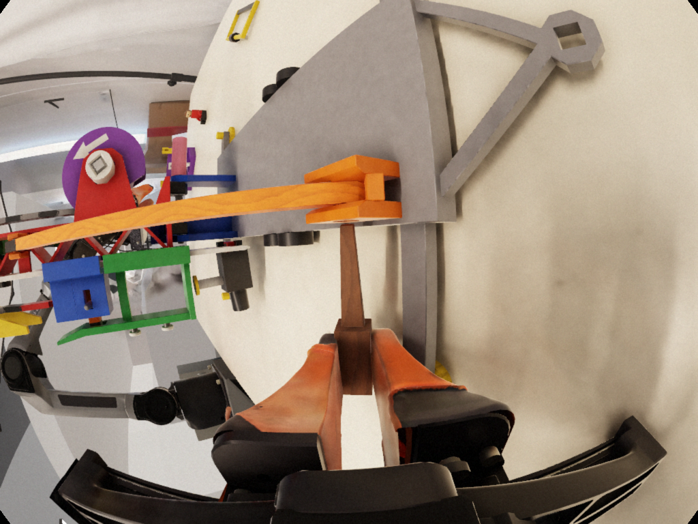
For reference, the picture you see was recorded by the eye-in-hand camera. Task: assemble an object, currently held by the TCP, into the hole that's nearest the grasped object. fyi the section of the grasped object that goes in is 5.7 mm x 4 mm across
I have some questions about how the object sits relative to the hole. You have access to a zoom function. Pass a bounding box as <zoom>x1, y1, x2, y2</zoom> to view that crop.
<zoom>290, 200, 420, 330</zoom>
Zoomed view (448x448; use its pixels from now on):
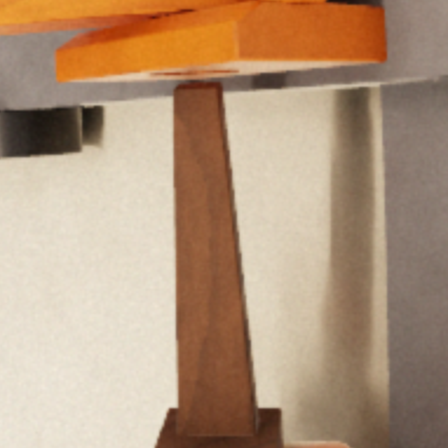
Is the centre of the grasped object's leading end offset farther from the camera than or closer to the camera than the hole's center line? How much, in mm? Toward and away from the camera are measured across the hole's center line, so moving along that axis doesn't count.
Unclear from this view: probably between 22.0 mm closer and 1.0 mm farther. I'd look again from closer, or from another side.
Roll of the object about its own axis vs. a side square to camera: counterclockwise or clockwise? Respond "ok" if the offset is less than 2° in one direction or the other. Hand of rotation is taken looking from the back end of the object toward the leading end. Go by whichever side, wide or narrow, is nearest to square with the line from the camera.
counterclockwise
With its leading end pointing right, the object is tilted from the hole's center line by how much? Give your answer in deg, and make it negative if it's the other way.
0
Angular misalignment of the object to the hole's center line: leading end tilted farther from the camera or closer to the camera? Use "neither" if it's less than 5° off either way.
closer
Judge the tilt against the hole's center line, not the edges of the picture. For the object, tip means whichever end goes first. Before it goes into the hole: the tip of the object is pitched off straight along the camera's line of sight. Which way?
Toward the lens
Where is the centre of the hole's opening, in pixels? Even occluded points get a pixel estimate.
[193, 71]
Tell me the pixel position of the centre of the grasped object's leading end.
[197, 84]
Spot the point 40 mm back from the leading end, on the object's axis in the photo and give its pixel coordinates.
[219, 429]
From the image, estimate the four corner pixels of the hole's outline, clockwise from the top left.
[151, 73], [234, 68], [233, 70], [154, 75]
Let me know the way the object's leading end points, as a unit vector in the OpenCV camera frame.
[-0.06, -0.97, -0.25]
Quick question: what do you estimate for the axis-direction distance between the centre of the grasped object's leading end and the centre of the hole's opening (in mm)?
1.5 mm
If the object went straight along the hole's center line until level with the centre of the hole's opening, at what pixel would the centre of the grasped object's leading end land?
[196, 70]
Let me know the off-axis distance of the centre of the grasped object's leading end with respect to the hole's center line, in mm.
2.7 mm
